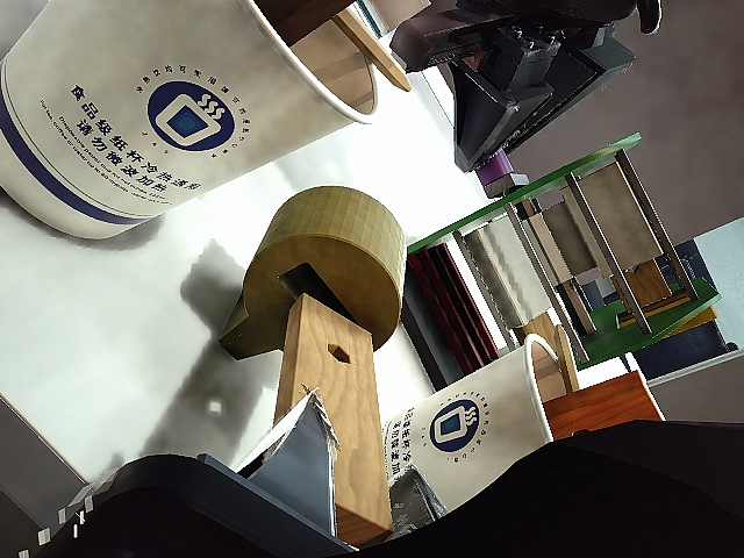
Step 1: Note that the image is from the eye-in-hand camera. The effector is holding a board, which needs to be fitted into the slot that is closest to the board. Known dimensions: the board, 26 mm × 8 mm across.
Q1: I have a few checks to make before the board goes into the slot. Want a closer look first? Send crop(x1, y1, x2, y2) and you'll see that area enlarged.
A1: crop(160, 200, 480, 520)
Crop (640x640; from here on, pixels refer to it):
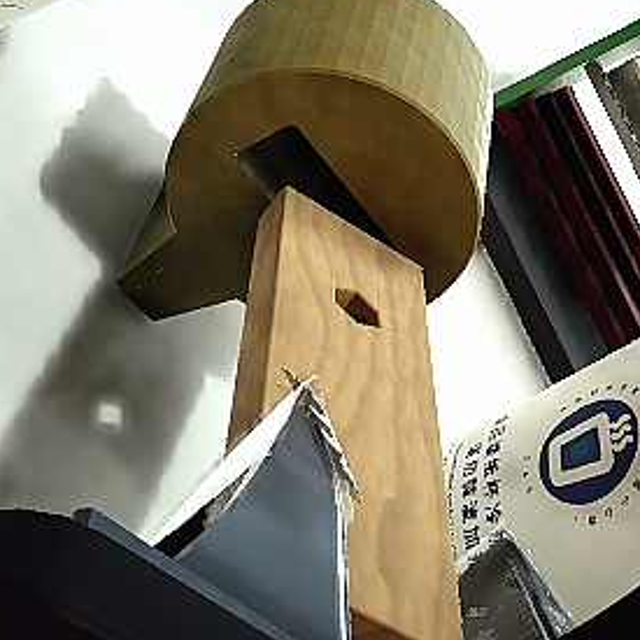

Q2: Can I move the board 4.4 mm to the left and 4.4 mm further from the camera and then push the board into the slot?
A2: Not yet. That move goes the wrong way. Swing the board's rear end 6° to the left and 12° further from the camera, pivoting on its leading end. Twist it 20° clockwise, as seen from its rear end. Move the board 4.4 mm to the left and 4.4 mm nearer to the camera. Then slide it straight in.

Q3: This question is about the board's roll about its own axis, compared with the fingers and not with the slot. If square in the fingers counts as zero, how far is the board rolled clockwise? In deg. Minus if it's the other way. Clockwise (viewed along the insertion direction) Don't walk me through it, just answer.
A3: -7
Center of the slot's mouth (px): (321, 209)
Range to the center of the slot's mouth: 18.9 cm
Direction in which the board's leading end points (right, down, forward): [-0.06, -0.41, 0.91]
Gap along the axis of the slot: 1.5 mm
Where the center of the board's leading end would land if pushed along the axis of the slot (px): (342, 238)
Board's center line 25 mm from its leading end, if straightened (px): (313, 354)
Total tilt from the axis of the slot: 13°
